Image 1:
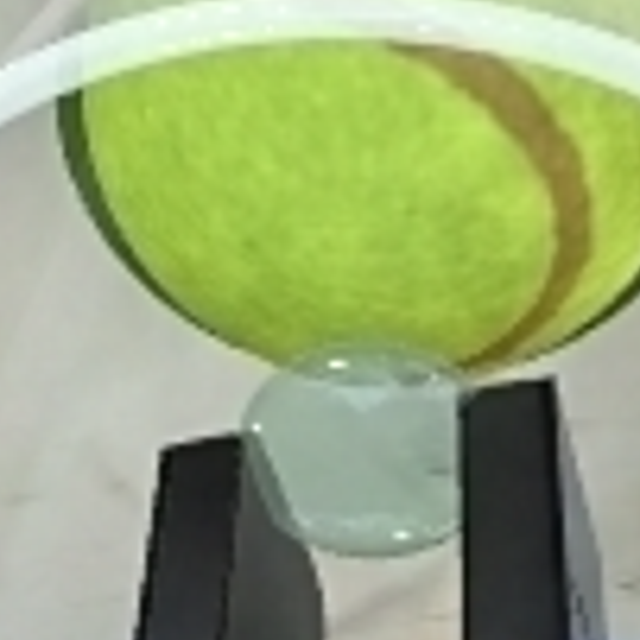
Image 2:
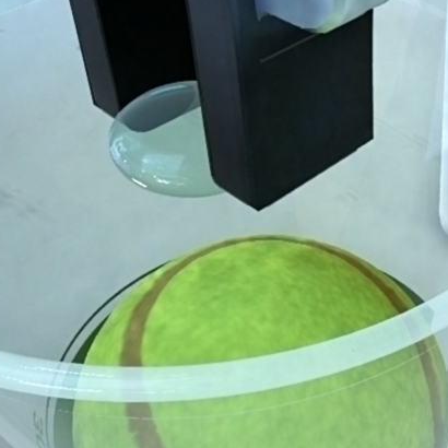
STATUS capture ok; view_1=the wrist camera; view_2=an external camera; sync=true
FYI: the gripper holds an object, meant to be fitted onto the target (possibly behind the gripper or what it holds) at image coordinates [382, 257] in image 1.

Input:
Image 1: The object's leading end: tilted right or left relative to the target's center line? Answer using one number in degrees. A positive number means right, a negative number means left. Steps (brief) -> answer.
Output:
Leading end at (371, 427)
10 mm back along its center line: (367, 515)
If it were straight, that would be at (366, 513)
The difference has a component of 1.5 px right
At about 13.35 px/mm, that's 1.5 / 13.35 = 0.1 mm
Its tail end leans asin(0.1 / 10) = 1° that way, so its leading end points left
Answer: -1

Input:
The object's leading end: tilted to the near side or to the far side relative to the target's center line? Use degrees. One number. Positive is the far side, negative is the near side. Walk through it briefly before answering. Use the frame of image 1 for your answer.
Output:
If it were straight, the object would be seen about 40° from end-on
It's seen about 41° from end-on
Its tail end leans 41 - 40 = 1° to the far side, so its leading end points to the near side
Answer: -1

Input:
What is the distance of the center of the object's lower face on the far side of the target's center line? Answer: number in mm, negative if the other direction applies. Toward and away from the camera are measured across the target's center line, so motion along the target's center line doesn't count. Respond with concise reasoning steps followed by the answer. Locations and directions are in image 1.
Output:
Image 1: leading end at (371, 427), target at (382, 257)
Image 2: leading end at (198, 156), target at (251, 293)
Let g be the gap along the axis, d the offset away from image 1's camera, and s the offset to the right in image 1
s ≈ -0.1 mm
In image 1 it looks 13.4 mm out along the axis: 0.58 g + 0.82 d = 13.4
In image 2 it looks -3.7 mm across the axis (right is positive): 0.95 d - 0.31 s = -3.7
Solving: g = 28.7 mm, d = -3.9 mm
Answer: -3.9

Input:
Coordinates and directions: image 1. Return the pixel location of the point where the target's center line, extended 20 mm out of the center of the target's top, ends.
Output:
(374, 395)

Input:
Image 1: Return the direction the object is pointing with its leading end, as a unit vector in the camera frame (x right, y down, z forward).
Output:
[0.02, -0.65, 0.76]

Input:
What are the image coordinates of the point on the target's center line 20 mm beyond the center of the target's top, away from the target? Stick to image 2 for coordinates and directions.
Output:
(235, 196)

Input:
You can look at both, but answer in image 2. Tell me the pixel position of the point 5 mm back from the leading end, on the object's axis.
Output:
(193, 124)

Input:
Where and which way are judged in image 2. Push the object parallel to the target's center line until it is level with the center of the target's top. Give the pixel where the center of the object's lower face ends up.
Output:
(227, 303)

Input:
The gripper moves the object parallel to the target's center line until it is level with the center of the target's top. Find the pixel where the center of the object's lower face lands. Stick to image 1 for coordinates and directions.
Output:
(383, 221)
